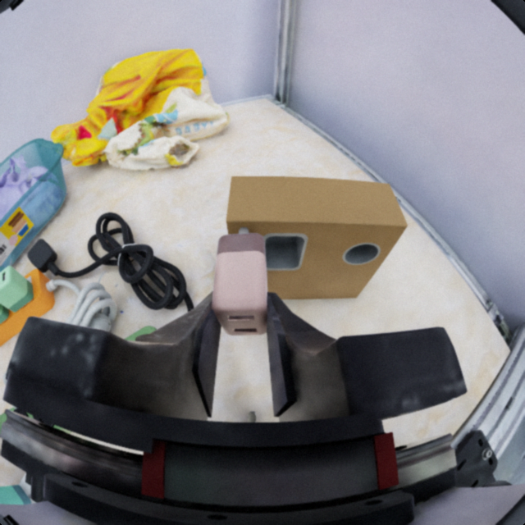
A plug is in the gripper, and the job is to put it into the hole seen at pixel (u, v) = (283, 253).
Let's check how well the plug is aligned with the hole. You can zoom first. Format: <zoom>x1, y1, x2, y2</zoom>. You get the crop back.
<zoom>100, 120, 360, 380</zoom>
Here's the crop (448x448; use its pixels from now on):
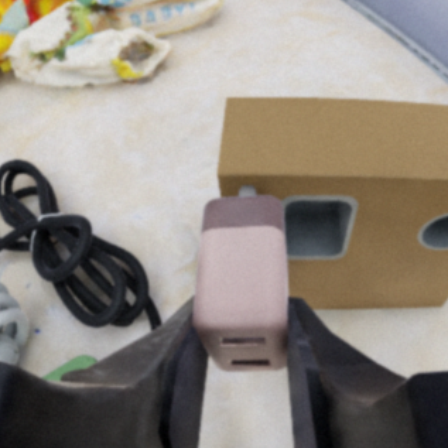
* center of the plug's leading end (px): (249, 197)
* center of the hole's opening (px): (315, 231)
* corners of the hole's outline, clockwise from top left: (285, 200), (353, 201), (340, 256), (283, 256)
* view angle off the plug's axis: 49 degrees
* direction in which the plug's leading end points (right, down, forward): [-0.02, -0.82, 0.57]
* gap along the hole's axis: 1.9 mm
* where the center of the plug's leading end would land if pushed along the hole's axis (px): (249, 193)
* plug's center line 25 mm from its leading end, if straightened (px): (246, 254)

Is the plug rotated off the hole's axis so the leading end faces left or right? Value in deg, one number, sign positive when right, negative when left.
-1

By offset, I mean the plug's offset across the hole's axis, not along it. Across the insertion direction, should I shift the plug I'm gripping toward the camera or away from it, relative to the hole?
I should shift it away from the camera.

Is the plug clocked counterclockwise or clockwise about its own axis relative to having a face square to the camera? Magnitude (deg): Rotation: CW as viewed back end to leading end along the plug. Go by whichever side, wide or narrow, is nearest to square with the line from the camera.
counterclockwise, 8 degrees

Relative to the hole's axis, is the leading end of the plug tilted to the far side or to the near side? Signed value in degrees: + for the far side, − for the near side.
+3

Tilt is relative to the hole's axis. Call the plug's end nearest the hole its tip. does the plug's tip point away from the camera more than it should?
yes

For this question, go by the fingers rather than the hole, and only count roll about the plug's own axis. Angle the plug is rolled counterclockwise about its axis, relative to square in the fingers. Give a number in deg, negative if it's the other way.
+5

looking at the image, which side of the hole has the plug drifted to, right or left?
left

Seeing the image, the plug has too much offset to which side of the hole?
The left
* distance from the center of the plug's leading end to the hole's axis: 37.2 mm
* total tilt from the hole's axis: 3 degrees
